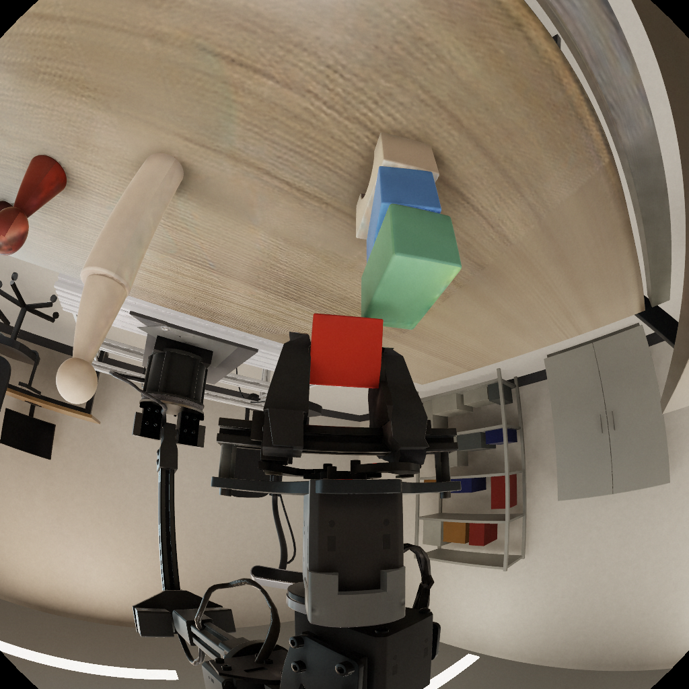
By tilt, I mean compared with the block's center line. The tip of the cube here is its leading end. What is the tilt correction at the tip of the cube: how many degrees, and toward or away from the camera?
16° away from the camera

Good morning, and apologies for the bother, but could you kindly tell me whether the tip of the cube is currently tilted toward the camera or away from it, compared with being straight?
Toward

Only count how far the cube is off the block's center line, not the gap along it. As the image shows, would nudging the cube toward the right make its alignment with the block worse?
No

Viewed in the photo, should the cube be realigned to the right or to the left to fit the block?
Right

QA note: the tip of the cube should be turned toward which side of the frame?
Left

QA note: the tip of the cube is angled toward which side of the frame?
Right

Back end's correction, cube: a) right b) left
a

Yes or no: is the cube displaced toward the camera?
No

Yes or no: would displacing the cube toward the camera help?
Yes

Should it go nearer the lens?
Yes
